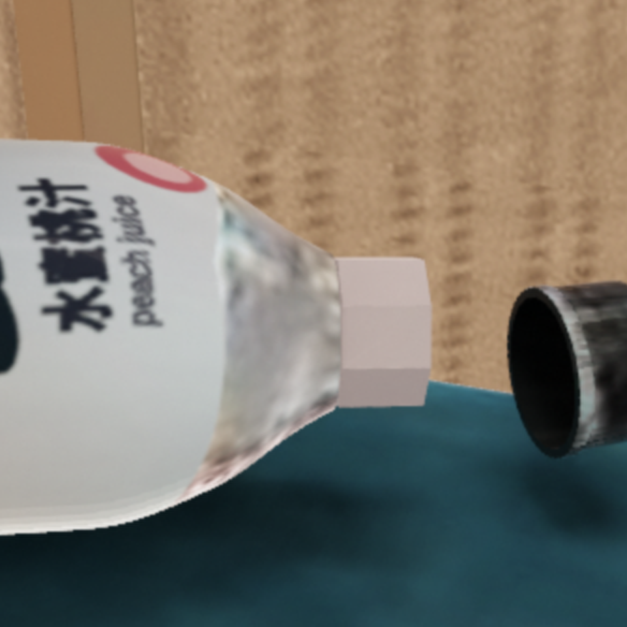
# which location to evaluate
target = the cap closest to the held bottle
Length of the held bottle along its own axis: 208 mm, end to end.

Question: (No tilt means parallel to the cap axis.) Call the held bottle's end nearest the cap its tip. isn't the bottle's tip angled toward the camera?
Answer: yes
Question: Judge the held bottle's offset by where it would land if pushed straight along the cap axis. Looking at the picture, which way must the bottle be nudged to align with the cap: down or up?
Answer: Down
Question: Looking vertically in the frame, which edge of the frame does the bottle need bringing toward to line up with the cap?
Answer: The bottom edge
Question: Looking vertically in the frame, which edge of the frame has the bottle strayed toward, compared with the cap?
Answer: The top edge
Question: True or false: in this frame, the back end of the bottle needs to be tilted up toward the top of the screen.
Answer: False
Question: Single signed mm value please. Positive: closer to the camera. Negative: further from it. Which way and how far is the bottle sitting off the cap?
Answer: 8.5
